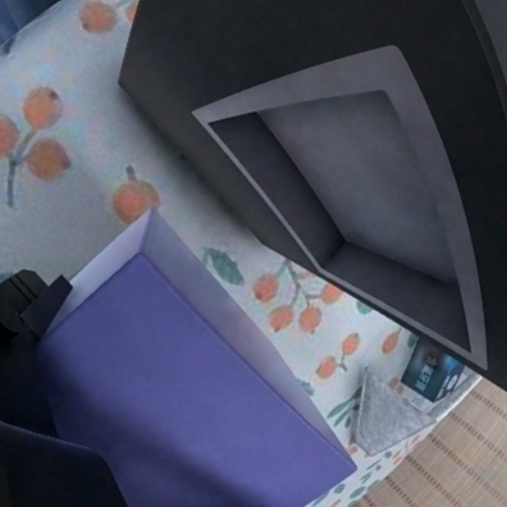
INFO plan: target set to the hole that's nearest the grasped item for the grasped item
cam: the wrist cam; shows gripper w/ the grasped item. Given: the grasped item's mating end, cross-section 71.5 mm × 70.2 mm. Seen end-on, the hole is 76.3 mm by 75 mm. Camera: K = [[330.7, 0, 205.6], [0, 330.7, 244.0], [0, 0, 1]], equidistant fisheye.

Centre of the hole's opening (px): [338, 225]
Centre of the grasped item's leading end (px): [240, 319]
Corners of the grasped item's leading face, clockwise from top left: [152, 205], [273, 342], [360, 468], [139, 245]
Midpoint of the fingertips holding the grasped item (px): [139, 394]
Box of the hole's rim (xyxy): [206, 85, 471, 353]
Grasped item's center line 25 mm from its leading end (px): [170, 375]
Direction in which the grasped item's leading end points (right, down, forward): [0.76, -0.65, -0.02]
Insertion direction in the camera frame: [0.71, -0.71, 0.04]
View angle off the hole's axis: 69.6°
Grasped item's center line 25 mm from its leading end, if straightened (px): [174, 382]
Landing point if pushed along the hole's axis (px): [333, 222]
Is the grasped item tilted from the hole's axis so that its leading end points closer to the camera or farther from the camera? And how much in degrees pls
2.1° closer
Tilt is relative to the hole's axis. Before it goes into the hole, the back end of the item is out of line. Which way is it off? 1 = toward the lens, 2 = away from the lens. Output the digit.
2
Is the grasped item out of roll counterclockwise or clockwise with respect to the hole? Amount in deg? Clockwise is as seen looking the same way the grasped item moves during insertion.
10.0° counterclockwise
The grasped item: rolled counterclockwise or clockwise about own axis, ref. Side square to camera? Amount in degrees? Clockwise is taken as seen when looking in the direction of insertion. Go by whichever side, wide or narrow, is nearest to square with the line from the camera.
27.3° clockwise
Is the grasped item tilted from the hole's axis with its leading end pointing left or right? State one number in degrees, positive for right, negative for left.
5.3
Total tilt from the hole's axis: 5.7°
